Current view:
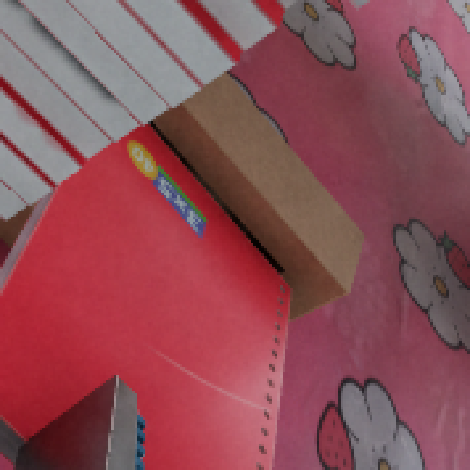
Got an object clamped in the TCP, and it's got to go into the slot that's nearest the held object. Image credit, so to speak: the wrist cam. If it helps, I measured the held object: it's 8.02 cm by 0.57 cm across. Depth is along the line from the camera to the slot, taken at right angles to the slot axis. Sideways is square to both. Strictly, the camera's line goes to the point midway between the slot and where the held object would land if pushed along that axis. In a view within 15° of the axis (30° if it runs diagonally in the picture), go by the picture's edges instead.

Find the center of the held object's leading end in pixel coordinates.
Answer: [198, 195]

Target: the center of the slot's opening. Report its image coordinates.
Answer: [181, 174]

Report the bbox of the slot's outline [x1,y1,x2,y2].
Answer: [71, 55, 285, 283]

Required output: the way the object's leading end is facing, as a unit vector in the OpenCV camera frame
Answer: [0.15, -0.48, 0.86]

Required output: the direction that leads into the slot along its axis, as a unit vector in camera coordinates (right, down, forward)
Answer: [0.29, -0.56, 0.78]

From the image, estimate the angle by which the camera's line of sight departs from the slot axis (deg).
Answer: 37°

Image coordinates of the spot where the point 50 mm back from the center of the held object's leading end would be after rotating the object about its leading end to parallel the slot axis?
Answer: [142, 305]

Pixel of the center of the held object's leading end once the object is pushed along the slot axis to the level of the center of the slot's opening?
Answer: [201, 189]

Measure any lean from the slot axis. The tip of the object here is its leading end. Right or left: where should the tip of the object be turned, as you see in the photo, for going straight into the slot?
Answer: right

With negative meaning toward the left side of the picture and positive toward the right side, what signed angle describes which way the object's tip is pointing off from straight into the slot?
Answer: -5°

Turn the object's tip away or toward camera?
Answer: toward

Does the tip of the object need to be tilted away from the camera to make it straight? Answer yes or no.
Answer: no
